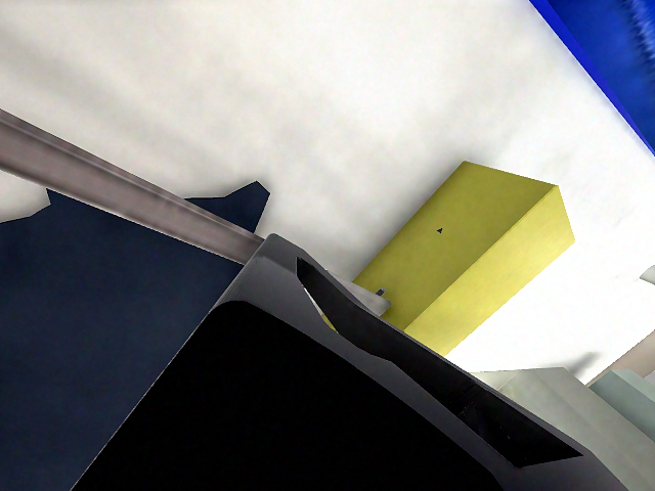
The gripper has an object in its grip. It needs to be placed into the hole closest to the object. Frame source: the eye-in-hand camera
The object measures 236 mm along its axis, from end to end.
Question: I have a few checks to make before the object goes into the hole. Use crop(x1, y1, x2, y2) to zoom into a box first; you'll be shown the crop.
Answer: crop(320, 260, 430, 370)
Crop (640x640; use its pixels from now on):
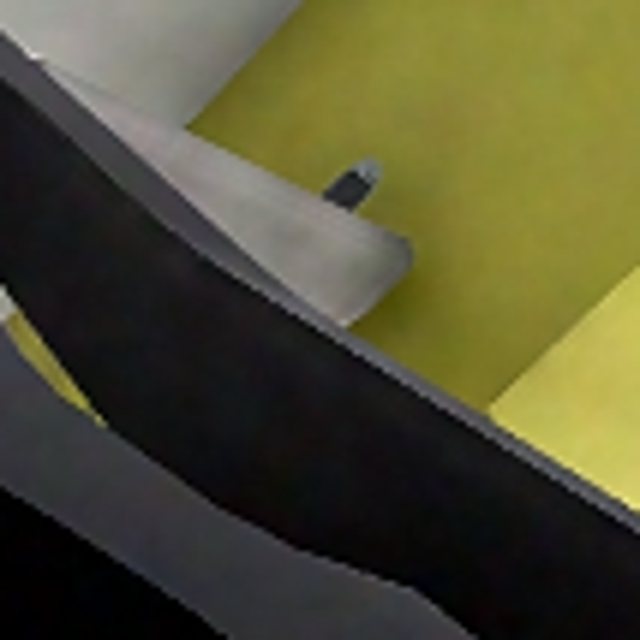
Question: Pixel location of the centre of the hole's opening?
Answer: (325, 212)
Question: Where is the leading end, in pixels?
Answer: (375, 288)
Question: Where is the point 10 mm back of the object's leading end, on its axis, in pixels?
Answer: (314, 261)
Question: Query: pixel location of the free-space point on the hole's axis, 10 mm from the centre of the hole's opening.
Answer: (261, 176)
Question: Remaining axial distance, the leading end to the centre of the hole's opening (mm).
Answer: 0.3 mm
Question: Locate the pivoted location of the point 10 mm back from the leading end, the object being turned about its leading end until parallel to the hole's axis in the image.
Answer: (309, 253)
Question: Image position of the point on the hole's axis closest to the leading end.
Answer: (323, 211)
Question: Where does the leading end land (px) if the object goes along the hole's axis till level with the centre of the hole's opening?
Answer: (377, 289)
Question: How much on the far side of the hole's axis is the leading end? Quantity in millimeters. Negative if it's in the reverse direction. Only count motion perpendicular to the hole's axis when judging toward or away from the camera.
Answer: -9.5
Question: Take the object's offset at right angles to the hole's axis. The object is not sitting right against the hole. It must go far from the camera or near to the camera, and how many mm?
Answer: Far from the camera, by 9.5 mm.
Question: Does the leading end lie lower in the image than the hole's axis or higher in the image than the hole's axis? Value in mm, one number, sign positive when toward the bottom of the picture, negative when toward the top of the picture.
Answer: 4.0
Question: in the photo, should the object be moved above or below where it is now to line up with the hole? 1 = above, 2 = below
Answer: 1
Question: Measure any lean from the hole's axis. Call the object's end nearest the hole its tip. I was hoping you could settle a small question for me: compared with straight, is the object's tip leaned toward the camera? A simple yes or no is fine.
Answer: No
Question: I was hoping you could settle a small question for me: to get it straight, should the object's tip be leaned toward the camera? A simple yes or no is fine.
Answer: Yes
